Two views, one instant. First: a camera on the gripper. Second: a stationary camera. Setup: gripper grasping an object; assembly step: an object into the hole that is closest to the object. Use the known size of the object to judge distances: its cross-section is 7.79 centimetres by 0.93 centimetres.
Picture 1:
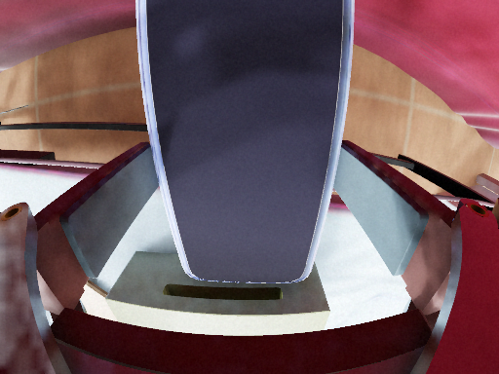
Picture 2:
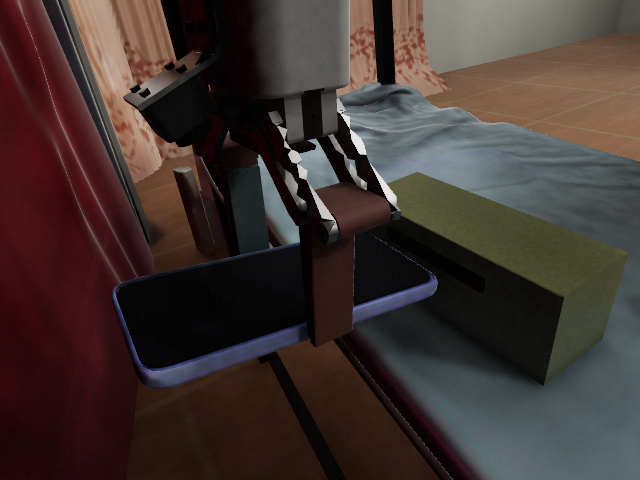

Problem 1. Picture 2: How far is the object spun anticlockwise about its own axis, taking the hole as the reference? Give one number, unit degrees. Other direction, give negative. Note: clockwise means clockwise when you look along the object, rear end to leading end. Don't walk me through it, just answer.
-1
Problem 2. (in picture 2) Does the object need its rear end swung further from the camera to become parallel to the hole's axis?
yes
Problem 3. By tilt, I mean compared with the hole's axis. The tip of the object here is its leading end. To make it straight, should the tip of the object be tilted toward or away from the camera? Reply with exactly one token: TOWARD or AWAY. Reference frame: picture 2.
TOWARD
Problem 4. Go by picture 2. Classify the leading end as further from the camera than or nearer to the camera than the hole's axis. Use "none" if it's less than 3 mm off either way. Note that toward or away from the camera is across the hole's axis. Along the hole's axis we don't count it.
further
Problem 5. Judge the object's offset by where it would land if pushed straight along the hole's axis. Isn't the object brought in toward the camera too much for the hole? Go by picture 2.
No
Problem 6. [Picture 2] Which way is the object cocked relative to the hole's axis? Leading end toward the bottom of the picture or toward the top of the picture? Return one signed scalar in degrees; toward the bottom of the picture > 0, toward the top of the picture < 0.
8
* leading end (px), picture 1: (246, 278)
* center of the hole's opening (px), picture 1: (221, 293)
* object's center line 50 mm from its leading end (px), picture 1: (245, 219)
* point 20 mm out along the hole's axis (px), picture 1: (218, 271)
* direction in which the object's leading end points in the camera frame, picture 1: [0.00, 0.85, 0.53]
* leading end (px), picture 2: (399, 256)
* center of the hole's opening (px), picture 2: (430, 256)
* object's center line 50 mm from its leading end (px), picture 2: (332, 275)
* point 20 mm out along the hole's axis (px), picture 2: (405, 269)
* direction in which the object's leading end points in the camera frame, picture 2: [0.85, -0.19, 0.50]
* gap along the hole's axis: 10 mm
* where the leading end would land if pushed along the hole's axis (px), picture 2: (411, 251)
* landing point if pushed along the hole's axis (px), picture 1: (247, 289)
